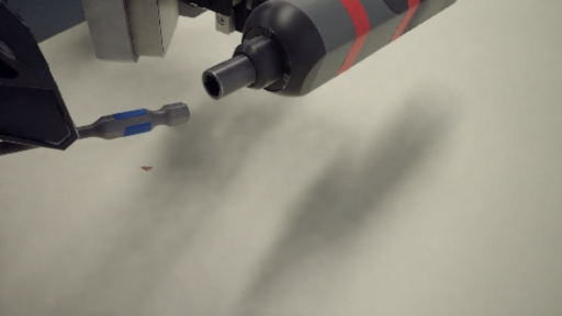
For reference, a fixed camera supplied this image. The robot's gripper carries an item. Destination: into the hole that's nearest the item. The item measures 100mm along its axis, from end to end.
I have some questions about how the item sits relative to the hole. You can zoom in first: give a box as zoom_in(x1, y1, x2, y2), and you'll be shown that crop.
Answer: zoom_in(80, 40, 250, 210)
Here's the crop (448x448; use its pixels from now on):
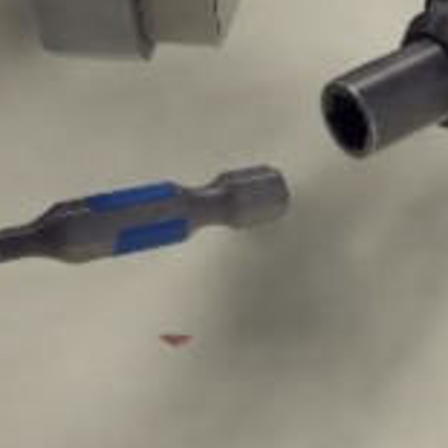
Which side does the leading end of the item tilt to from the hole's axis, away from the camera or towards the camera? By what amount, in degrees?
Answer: towards, 8°
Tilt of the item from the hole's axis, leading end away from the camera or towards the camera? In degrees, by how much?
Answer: towards, 8°
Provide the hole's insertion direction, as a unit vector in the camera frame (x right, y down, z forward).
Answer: [0.66, -0.48, 0.58]
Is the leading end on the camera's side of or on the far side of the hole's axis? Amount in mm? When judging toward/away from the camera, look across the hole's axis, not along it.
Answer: far side, 8.7 mm
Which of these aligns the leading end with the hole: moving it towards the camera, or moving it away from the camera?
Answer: towards
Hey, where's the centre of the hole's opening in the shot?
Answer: [346, 121]
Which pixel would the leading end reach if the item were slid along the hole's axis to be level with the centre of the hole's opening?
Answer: [329, 166]
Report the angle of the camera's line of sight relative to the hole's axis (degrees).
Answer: 58°
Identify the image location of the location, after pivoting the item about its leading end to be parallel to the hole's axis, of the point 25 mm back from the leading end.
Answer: [99, 284]
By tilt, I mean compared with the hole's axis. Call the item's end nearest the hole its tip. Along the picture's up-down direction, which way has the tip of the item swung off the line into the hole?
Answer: Downward
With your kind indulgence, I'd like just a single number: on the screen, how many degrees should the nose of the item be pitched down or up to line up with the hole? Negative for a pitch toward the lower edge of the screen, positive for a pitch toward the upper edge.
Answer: +15°
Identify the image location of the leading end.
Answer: [281, 191]
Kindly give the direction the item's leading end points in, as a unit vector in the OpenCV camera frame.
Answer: [0.83, -0.25, 0.50]
